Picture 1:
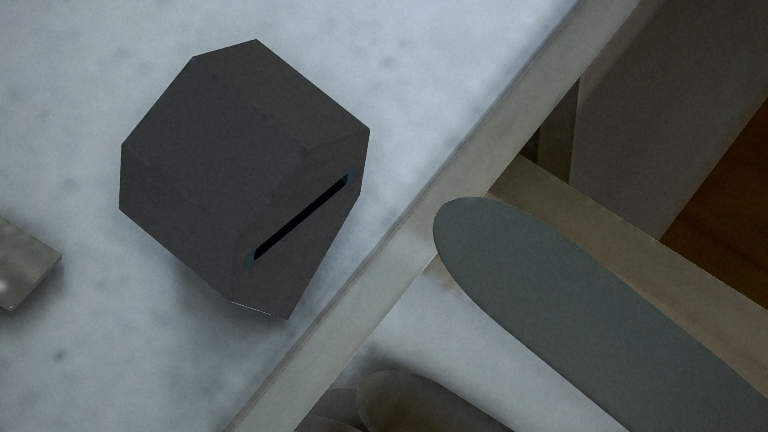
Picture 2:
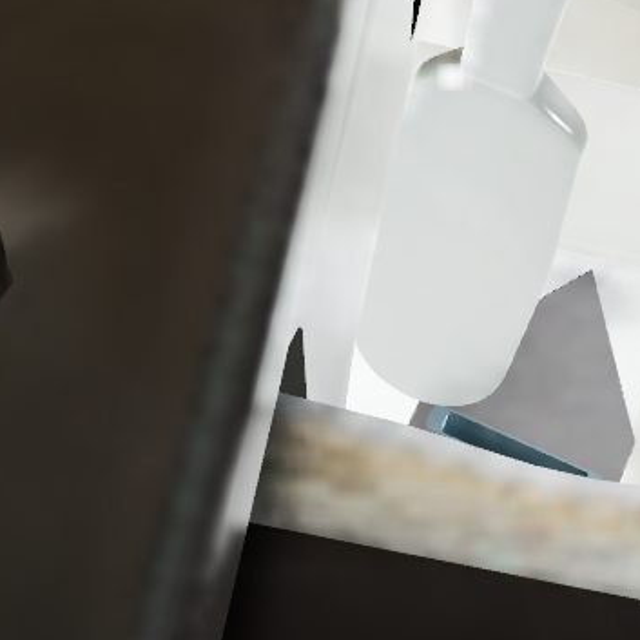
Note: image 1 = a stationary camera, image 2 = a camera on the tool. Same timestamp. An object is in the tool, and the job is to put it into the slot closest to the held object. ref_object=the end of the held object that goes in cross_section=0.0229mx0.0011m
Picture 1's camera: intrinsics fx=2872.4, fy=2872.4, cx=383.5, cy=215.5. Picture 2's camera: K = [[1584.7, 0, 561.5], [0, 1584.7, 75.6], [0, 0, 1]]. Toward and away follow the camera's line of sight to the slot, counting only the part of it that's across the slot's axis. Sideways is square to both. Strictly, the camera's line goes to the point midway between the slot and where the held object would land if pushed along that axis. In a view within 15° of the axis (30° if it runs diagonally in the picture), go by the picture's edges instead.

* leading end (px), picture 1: (442,206)
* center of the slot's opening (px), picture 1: (301,216)
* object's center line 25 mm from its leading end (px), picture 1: (542,287)
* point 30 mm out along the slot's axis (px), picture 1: (420,313)
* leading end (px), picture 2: (413,395)
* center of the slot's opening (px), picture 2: (514,452)
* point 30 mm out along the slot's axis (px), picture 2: (544,396)
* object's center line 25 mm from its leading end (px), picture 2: (431,338)
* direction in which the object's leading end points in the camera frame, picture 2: [-0.18, 0.49, 0.85]
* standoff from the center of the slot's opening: 18.5 mm
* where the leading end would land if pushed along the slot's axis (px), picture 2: (402,430)
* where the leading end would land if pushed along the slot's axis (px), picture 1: (369,148)

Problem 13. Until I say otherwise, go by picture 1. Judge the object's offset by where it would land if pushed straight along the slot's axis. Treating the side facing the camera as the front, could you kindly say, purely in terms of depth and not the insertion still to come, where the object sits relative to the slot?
Behind it

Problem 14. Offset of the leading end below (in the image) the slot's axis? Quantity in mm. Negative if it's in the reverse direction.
-18.0

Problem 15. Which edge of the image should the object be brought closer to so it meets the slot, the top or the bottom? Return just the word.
bottom

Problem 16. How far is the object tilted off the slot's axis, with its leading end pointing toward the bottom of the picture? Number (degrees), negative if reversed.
-1
